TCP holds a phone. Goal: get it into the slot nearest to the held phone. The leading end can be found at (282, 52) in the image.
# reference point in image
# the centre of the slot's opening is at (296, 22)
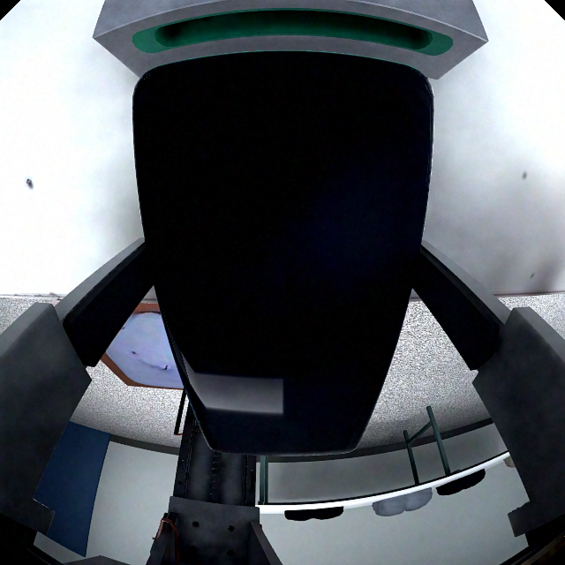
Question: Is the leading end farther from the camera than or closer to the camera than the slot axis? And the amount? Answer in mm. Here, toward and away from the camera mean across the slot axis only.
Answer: 3 mm closer
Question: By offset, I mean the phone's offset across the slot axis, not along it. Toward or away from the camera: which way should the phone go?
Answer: Away from the camera
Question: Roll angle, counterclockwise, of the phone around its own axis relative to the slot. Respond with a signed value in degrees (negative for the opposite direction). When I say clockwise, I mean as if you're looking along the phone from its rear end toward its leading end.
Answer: 1
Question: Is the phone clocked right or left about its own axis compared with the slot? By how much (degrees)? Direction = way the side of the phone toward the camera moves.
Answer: 1° left
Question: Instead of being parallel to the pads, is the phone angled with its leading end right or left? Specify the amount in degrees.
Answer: 1° left
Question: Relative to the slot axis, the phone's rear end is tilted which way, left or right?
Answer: left
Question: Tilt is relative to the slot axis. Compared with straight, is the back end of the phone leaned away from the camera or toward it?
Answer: Away from the camera
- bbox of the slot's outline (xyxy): [148, 30, 438, 51]
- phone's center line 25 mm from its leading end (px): (282, 139)
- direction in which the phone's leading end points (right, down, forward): [0.00, -0.89, -0.45]
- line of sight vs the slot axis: 48°
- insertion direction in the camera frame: [-0.02, -0.97, -0.24]
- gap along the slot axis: 14 mm
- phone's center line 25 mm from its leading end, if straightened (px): (284, 135)
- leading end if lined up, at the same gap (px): (298, 57)
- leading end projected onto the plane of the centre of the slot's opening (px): (281, 16)
